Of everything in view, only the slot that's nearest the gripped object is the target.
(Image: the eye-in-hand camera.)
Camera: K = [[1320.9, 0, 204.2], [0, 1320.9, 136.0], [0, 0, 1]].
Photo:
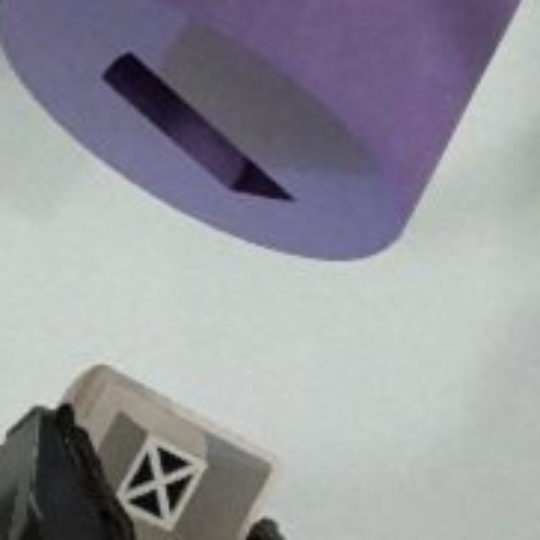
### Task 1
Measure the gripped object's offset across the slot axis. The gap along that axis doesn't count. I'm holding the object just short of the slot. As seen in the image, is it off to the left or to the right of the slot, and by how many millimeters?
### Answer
To the right, 13 mm
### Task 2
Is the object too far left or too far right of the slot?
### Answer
right
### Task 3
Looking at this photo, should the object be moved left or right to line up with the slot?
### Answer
It should be moved left.
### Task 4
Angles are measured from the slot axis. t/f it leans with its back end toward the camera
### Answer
false
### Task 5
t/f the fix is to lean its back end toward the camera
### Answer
true
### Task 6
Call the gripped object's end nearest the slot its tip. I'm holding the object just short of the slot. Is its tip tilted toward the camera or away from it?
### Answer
Toward the camera.
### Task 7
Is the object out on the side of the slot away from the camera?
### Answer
Yes
